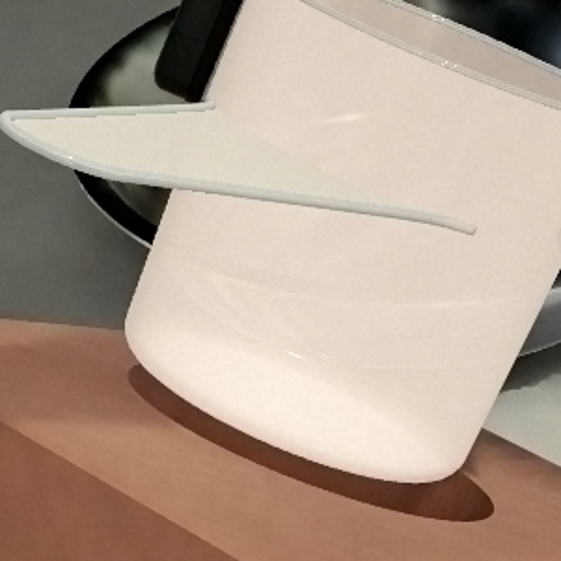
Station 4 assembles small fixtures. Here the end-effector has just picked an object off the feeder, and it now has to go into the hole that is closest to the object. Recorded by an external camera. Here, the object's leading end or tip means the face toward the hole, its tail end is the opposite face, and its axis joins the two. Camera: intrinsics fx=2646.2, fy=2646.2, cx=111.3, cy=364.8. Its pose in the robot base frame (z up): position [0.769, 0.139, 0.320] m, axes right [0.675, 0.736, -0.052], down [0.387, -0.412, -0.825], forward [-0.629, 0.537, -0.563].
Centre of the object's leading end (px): (286, 407)
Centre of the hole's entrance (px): (310, 439)
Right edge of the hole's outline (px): (494, 509)
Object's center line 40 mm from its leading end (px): (417, 102)
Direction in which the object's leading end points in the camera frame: [-0.37, 0.90, 0.25]
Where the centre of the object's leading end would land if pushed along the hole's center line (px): (279, 424)
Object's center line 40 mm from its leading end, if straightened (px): (405, 95)
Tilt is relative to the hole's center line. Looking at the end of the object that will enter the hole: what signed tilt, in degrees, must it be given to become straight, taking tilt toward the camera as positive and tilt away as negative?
2°
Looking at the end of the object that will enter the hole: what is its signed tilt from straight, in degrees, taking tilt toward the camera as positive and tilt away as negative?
-2°
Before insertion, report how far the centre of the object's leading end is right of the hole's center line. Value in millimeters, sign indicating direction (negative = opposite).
-4.0
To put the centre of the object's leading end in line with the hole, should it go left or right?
Right
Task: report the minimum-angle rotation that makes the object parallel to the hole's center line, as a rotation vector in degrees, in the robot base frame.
[-1, -3, 2]
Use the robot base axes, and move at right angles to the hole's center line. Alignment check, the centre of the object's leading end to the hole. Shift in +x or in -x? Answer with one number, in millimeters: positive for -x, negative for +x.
-4.0
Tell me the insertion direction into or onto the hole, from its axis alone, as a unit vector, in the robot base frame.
[0.00, -0.51, -0.86]
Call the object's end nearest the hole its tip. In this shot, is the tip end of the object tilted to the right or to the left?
It's tilted to the left.
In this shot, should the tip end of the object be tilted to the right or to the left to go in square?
It should be tilted to the right.
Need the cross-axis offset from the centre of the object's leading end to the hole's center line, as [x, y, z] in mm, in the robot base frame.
[4.0, 1.1, -0.7]
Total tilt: 3°
